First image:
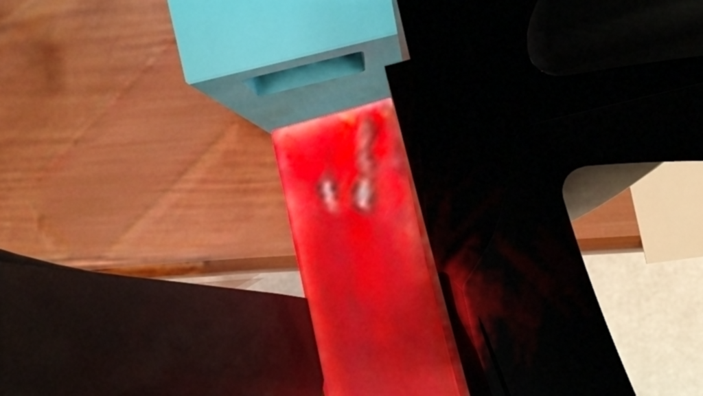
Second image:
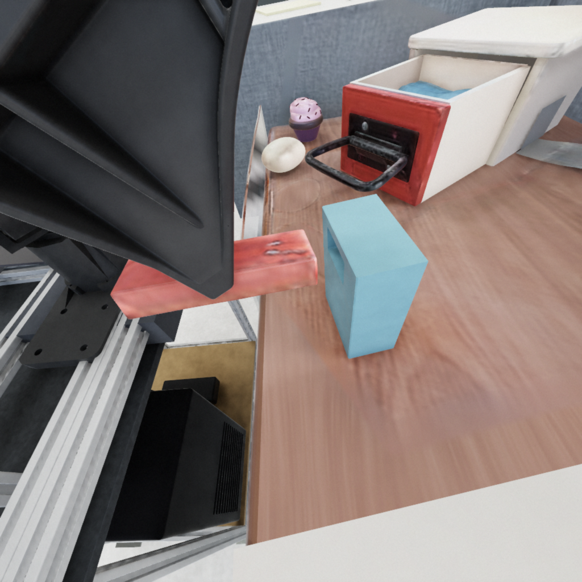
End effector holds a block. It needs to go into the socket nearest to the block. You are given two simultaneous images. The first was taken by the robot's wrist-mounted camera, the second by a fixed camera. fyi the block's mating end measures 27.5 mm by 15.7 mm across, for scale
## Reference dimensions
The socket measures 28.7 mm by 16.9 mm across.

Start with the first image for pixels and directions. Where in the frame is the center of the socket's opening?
(307, 75)
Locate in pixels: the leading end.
(338, 118)
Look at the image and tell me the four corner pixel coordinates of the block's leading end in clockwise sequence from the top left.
(268, 128), (394, 93), (402, 110), (293, 139)
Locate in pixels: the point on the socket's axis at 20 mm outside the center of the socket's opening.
(325, 155)
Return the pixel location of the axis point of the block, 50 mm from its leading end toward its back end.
(387, 343)
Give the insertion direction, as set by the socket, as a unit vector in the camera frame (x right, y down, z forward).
[-0.22, -0.98, 0.00]
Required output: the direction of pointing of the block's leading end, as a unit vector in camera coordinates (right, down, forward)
[-0.21, -0.97, 0.07]
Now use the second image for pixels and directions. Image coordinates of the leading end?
(311, 255)
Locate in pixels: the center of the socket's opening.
(335, 255)
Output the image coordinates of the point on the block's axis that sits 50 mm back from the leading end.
(207, 274)
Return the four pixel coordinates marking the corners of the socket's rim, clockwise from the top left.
(327, 226), (344, 262), (343, 285), (327, 249)
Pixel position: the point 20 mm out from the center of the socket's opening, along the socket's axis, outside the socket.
(298, 264)
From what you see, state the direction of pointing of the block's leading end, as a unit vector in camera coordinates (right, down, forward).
[0.98, -0.18, 0.07]
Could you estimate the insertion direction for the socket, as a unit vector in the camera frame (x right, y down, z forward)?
[0.97, -0.23, 0.02]
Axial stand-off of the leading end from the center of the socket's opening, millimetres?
13.7 mm
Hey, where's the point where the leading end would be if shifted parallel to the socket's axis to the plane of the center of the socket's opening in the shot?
(338, 249)
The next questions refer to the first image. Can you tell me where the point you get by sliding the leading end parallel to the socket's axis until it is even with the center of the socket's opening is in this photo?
(324, 58)
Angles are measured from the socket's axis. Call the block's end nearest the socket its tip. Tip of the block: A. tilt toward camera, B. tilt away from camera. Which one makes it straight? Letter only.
A
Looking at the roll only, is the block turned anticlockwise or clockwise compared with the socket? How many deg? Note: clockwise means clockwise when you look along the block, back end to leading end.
Anticlockwise, 9 degrees
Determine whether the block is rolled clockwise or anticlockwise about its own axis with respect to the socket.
Anticlockwise
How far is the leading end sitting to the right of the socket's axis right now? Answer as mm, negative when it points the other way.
4.9
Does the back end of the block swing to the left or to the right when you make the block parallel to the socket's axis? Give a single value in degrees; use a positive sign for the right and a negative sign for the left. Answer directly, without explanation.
0
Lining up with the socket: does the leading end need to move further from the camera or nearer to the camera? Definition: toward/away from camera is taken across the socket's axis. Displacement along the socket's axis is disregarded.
Further
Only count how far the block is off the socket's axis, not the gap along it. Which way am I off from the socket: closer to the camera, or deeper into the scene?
Closer to the camera.
